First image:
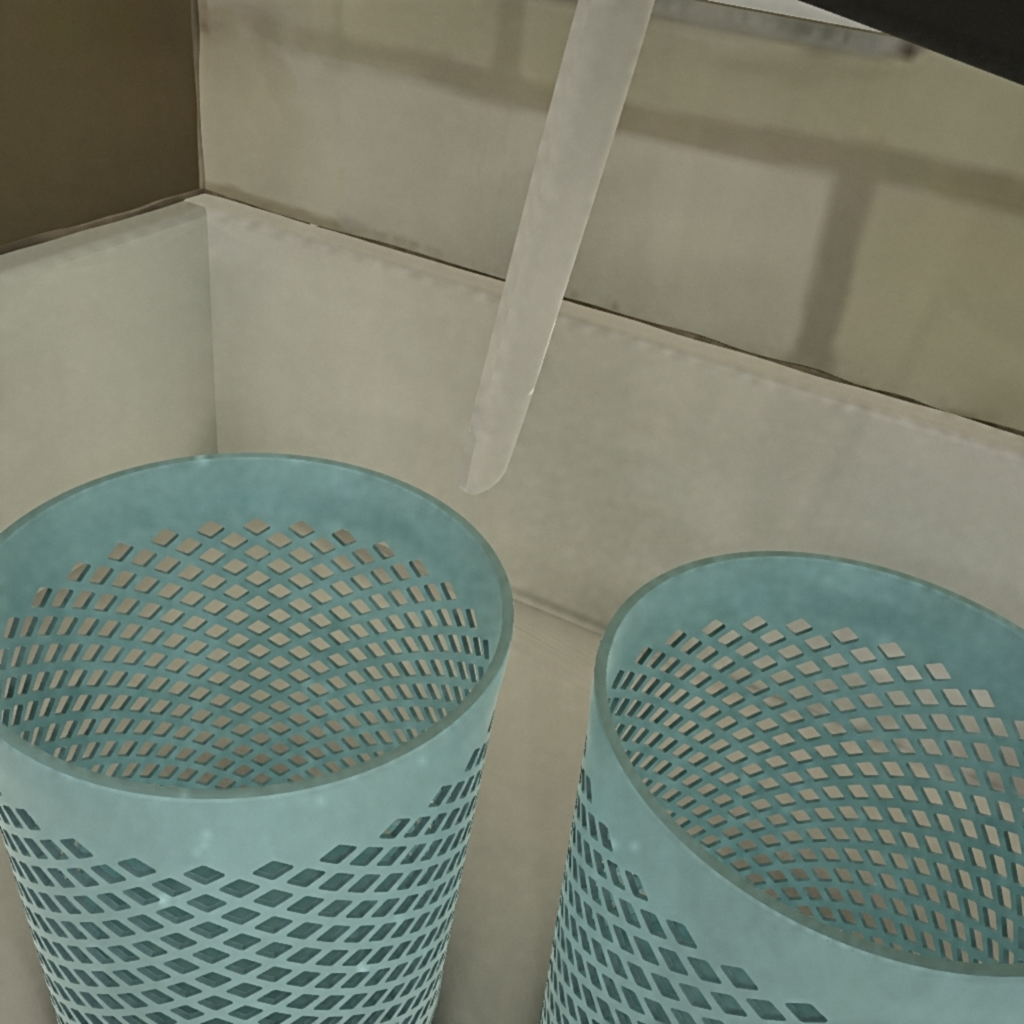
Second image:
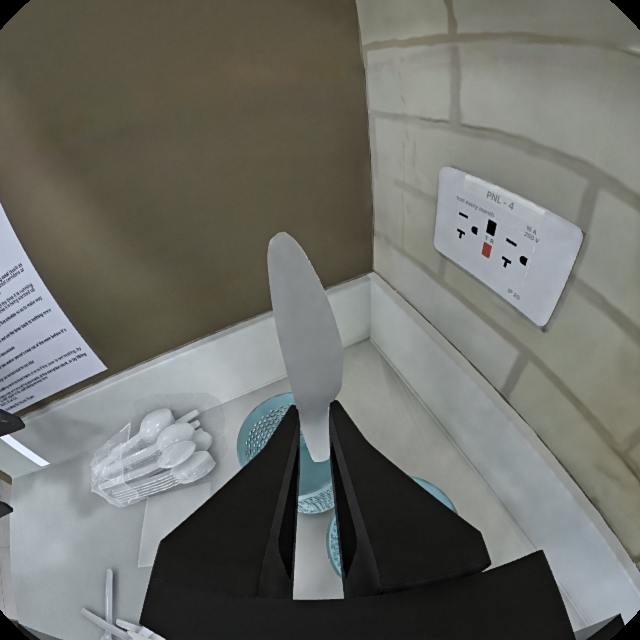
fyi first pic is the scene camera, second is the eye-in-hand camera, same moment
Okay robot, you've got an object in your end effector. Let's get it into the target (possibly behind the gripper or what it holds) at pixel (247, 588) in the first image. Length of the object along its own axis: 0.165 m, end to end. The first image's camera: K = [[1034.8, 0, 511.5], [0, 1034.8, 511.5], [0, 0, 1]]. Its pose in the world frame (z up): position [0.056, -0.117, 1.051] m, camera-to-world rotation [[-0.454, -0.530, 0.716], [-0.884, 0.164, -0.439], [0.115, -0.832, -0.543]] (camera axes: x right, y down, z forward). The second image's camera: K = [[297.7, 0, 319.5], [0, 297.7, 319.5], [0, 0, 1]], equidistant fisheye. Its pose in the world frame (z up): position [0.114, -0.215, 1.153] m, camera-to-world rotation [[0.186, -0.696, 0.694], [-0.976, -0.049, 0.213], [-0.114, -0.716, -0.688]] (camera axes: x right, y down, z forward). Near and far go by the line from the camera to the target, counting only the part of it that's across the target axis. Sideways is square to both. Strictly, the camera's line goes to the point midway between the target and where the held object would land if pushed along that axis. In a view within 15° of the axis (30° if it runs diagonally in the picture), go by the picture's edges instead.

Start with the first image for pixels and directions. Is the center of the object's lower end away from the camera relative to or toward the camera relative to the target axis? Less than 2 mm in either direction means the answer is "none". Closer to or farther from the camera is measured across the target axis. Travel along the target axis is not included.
toward

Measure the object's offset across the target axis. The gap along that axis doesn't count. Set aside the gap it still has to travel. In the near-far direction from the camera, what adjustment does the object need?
Move it farther from the camera.

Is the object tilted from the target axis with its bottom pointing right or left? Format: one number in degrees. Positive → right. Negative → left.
-8

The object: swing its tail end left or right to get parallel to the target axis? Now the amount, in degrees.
left, 8°

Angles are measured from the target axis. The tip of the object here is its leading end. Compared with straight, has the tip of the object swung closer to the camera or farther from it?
farther
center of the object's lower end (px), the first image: [478, 488]
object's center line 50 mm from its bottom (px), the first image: [571, 171]
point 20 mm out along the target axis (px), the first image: [244, 489]
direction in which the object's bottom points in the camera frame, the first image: [-0.25, 0.79, 0.56]
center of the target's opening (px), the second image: [292, 440]
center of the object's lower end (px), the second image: [321, 460]
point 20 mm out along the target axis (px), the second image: [286, 429]
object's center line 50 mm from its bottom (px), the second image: [318, 438]
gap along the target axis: 2.8 cm
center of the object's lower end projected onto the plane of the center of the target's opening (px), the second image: [325, 472]
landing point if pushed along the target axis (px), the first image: [462, 628]

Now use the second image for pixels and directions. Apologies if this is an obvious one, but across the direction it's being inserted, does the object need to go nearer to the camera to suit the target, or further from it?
further

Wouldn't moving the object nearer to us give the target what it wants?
No
